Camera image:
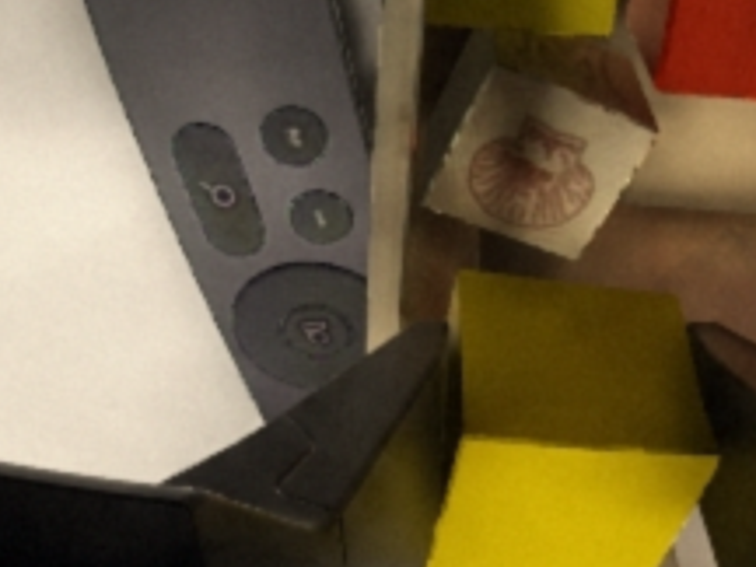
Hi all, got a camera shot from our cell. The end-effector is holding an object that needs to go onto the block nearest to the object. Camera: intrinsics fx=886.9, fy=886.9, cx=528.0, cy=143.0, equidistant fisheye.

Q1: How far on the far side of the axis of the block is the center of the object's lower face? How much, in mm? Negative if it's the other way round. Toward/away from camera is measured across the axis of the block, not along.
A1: 9.0
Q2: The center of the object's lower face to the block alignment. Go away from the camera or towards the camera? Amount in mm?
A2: 9.0 mm towards
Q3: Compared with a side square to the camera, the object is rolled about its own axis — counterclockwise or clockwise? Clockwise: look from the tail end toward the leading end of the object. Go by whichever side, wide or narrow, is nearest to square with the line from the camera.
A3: Clockwise
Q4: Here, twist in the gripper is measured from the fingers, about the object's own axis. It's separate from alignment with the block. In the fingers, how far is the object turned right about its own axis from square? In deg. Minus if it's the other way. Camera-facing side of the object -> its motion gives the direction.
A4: 10.6
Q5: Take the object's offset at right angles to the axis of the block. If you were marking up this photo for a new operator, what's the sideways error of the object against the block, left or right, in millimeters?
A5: Left, 2.4 mm
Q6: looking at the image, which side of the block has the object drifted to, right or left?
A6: left
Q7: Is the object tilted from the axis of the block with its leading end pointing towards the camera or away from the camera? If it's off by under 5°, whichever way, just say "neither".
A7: neither
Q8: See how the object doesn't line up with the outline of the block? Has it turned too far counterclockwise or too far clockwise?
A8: counterclockwise
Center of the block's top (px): (539, 170)
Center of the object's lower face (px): (545, 360)
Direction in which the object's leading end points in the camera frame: [-0.07, -0.52, 0.85]
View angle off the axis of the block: 32.9°
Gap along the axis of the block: 33.7 mm
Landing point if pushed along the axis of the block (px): (529, 216)
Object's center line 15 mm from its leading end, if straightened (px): (554, 444)
